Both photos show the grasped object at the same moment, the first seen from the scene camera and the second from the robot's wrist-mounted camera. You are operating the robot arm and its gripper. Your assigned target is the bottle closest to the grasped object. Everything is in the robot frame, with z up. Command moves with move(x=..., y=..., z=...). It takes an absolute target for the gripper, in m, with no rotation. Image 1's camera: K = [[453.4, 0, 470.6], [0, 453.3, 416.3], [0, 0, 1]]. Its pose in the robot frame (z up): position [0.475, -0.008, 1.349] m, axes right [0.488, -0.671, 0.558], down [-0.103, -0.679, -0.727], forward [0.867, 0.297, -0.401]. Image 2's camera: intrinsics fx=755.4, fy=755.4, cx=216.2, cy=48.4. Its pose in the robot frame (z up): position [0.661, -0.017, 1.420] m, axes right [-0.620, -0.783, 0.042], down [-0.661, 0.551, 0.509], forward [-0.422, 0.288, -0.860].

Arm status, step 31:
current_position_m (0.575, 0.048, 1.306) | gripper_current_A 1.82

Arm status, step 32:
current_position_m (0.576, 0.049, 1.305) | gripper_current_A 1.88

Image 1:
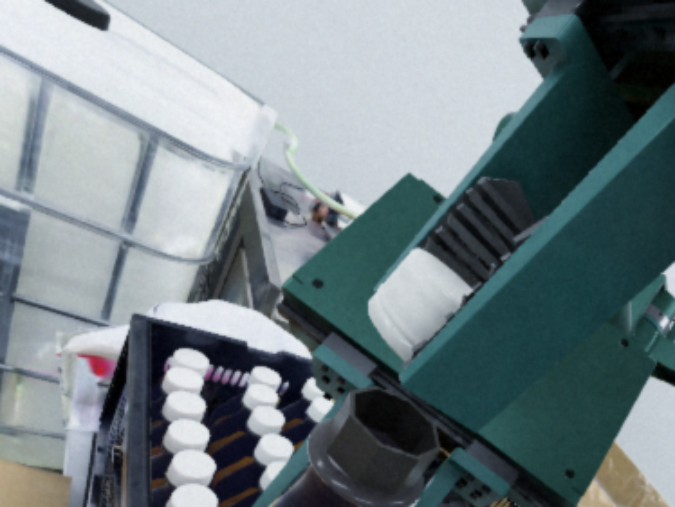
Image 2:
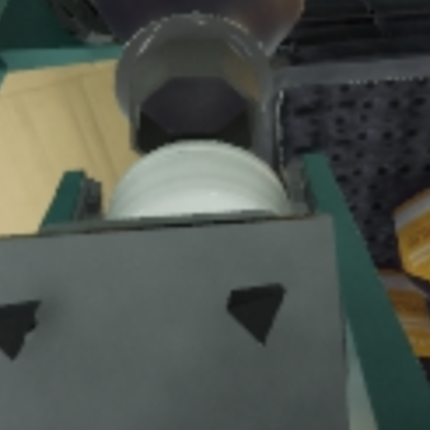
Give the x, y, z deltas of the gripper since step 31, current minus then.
(0.001, 0.001, -0.001)

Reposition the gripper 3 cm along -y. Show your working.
Now at (0.576, 0.049, 1.305)
Move by (0.000, -0.030, 0.000)
x: 0.576 + 0.000 = 0.576
y: 0.049 - 0.030 = 0.019
z: 1.305 + 0.000 = 1.305
Answer: move(x=0.576, y=0.019, z=1.305)

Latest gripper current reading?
1.88 A

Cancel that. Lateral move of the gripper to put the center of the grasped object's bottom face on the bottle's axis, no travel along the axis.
move(x=0.580, y=0.046, z=1.305)
